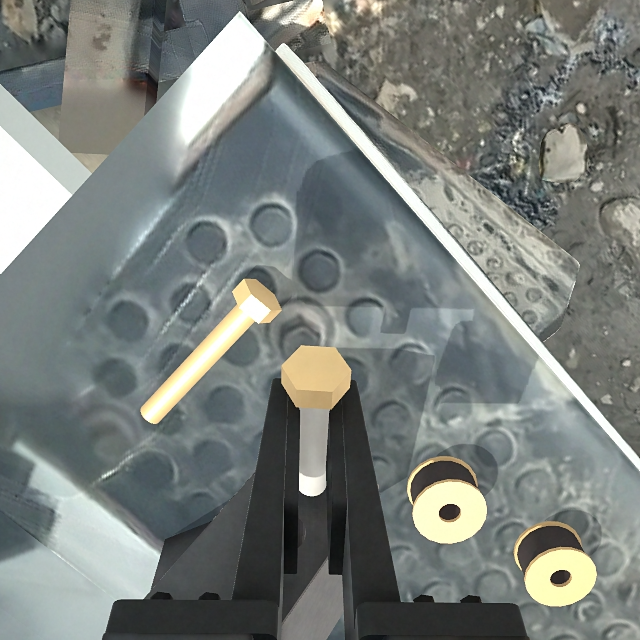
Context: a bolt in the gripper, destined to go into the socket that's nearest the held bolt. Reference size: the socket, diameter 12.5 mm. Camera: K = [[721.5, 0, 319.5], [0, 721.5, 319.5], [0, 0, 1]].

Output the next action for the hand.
Tilt the bolt's back end 5° away from the camera, pivoting on its leading end. Shift the bolt 8 mm left and 10 mm toward the camera. Then slide it straight in.

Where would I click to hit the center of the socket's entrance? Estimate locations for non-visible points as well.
[282, 532]

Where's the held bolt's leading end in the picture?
[311, 484]

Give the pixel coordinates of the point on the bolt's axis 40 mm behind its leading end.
[315, 385]

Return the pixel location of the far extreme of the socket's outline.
[283, 512]

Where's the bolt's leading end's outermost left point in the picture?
[296, 484]

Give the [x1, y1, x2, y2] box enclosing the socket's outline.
[258, 513, 305, 553]

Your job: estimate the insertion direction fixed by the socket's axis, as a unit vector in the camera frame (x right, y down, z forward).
[-0.04, 0.78, 0.62]

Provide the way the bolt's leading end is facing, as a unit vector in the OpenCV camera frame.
[-0.03, 0.73, 0.68]

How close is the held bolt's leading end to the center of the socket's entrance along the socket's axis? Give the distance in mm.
7 mm

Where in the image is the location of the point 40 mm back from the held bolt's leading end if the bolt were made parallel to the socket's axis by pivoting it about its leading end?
[316, 375]

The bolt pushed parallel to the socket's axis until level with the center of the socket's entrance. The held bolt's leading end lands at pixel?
[310, 501]
